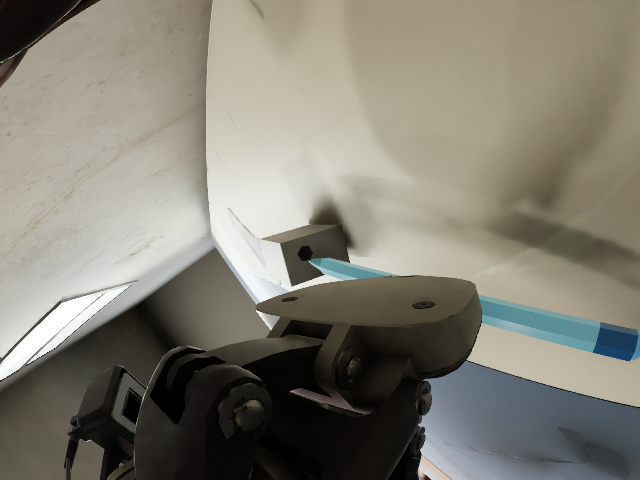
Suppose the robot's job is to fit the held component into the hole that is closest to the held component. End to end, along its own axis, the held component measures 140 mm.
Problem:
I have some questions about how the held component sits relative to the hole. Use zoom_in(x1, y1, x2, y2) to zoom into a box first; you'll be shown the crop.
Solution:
zoom_in(260, 210, 360, 310)
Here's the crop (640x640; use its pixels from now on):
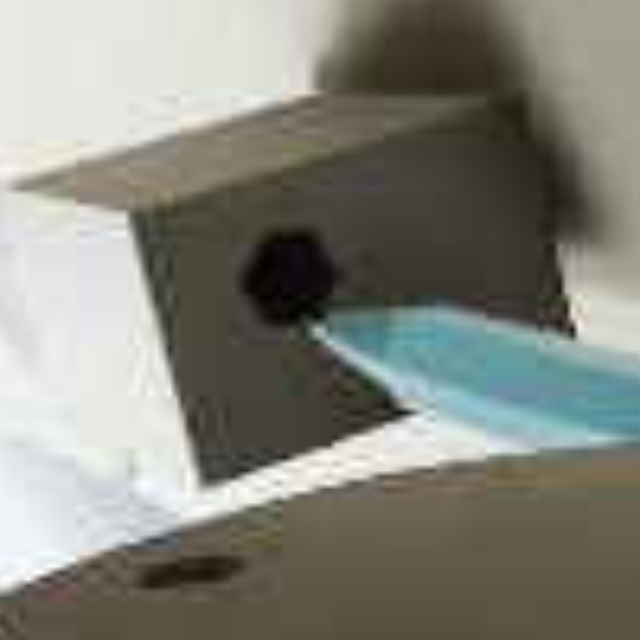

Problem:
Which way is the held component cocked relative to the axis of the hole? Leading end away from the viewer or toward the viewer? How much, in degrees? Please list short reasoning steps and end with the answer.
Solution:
If it were straight, the held component would be seen about 23° from end-on
It's seen about 36° from end-on
Its back end leans 36 - 23 = 13° away from the viewer, so its leading end points toward the viewer
Final answer: Toward, 13°

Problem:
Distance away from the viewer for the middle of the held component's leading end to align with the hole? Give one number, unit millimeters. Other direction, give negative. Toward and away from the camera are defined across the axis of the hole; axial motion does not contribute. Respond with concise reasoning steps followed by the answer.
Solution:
Leading end at (312, 323), hole at (290, 278)
Gap along the axis ≈ 11.4 mm
Pushed straight in, it lands at (261, 308)
Its miss has a component of 20.2 px toward the viewer
Scale that way ≈ 10.94 px/mm
Offset = 20.2 / 10.94 = 1.8 mm
Final answer: 1.8

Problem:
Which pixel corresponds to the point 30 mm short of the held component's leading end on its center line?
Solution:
(566, 397)

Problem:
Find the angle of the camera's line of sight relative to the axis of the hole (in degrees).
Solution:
22°

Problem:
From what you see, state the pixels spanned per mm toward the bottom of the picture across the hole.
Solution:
11.8

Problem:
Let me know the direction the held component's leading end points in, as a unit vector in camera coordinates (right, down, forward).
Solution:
[-0.59, -0.11, 0.80]

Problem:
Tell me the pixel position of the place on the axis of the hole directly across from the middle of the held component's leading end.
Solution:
(343, 291)
